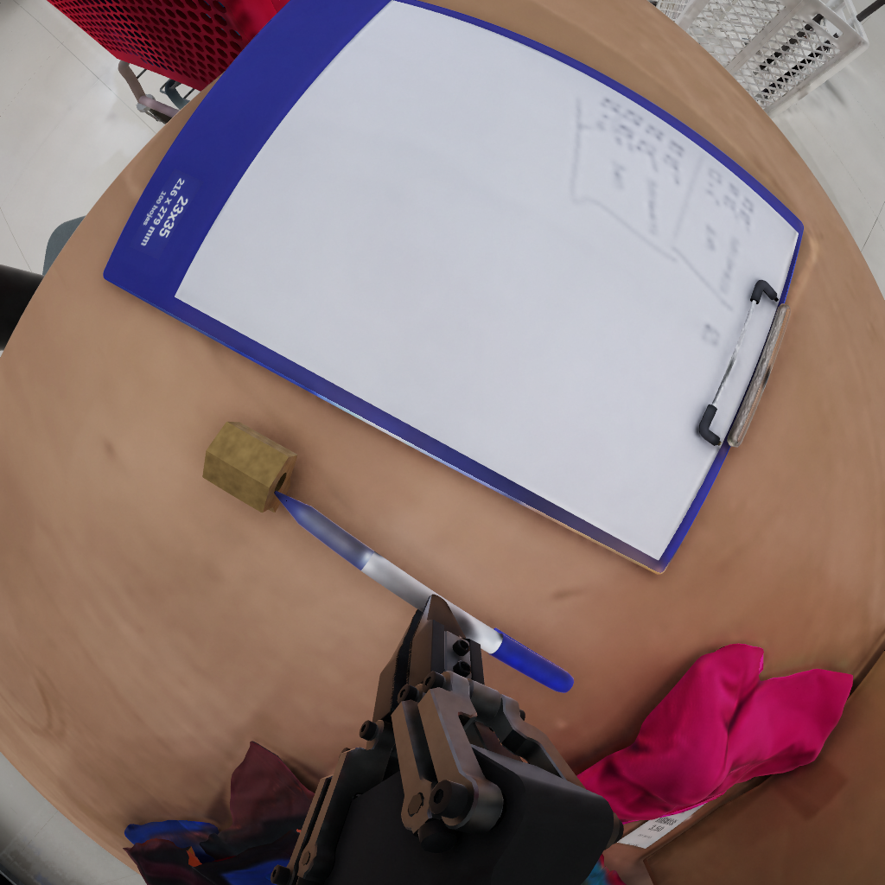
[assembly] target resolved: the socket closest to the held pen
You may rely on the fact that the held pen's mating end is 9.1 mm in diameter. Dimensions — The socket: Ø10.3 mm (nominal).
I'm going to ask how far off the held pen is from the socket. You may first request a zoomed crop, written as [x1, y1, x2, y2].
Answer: [240, 440, 370, 570]
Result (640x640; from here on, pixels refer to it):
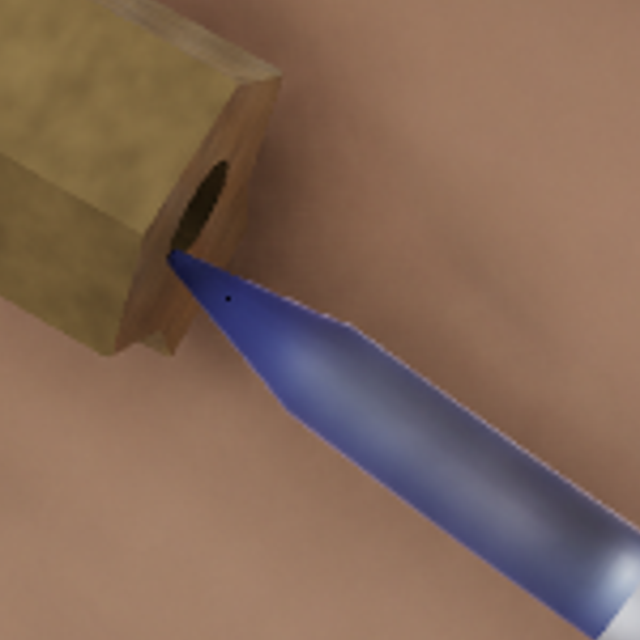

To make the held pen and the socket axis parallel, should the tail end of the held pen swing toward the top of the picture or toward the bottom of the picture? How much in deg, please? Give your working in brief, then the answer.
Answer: Leading end at (171, 255)
30 mm back along its center line: (456, 470)
If it were straight, that would be at (484, 425)
The difference has a component of 53.2 px toward the bottom of the picture
At about 11.87 px/mm, that's 53.2 / 11.87 = 4.5 mm
Its tail end leans asin(4.5 / 30) = 9° that way, so its leading end points toward the top of the picture
Final answer: 9° up

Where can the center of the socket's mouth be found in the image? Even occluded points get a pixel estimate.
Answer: (198, 212)

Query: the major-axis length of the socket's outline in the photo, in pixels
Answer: 119

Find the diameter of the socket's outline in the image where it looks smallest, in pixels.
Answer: 25

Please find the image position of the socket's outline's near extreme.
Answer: (187, 205)

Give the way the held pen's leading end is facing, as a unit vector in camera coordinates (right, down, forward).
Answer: [-0.81, -0.59, -0.04]

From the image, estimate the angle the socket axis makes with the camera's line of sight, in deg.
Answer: 78

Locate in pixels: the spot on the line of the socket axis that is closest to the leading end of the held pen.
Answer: (202, 214)

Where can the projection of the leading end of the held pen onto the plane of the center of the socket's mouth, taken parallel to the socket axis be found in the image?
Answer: (167, 253)
